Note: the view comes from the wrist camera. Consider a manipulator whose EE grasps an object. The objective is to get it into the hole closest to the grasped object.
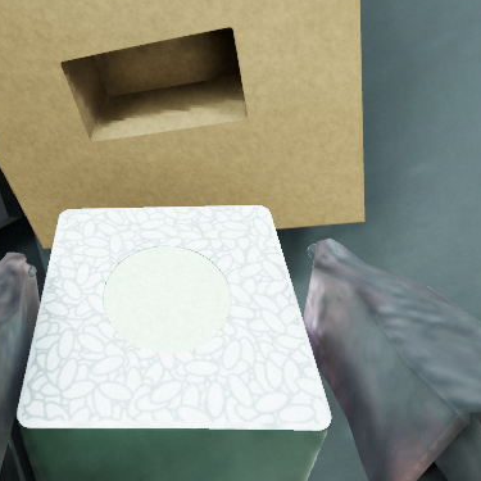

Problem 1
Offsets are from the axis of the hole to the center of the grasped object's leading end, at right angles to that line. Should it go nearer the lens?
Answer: Yes
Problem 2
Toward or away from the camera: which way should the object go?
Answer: Toward the camera
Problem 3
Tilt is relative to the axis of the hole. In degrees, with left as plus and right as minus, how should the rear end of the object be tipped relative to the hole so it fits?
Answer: +7°
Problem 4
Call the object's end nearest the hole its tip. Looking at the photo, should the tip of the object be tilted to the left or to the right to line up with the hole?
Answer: To the right.
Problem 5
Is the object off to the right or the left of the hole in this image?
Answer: The right
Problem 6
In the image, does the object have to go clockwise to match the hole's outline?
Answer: No.
